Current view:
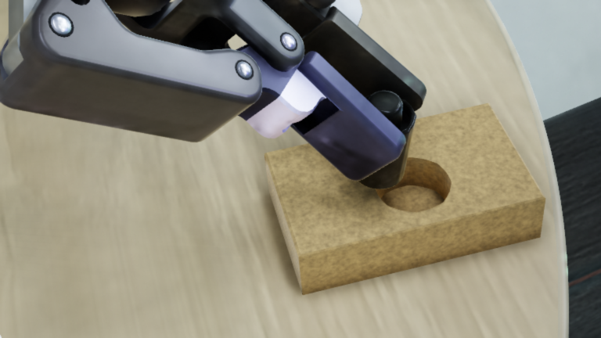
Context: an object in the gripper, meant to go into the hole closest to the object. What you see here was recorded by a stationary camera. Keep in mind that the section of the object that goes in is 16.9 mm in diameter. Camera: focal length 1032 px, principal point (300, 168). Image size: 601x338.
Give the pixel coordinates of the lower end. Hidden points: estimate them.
(378, 170)
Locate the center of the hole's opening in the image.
(412, 184)
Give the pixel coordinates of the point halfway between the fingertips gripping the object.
(392, 135)
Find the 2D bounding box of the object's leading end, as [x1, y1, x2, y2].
[352, 151, 404, 190]
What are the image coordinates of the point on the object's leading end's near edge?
(378, 190)
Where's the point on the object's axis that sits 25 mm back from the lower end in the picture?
(384, 110)
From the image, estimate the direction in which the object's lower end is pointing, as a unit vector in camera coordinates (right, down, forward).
[-0.01, 0.68, 0.74]
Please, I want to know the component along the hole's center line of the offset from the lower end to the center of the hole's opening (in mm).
5.1 mm
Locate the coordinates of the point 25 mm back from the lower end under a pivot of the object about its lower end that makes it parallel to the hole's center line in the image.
(376, 107)
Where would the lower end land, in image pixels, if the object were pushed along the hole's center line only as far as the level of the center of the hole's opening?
(378, 182)
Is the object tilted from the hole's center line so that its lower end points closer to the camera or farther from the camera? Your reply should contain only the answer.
farther
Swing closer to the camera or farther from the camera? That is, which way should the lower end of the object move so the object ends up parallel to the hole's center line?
closer
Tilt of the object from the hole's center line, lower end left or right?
left
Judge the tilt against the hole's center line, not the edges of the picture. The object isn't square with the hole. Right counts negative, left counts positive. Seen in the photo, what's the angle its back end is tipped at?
-5°
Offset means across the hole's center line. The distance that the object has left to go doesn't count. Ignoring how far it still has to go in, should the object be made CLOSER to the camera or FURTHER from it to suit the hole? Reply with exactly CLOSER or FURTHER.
CLOSER
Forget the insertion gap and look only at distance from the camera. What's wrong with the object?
Too far from the camera.
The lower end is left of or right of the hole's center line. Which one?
left
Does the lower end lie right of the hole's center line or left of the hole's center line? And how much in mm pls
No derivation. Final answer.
left, 10.3 mm
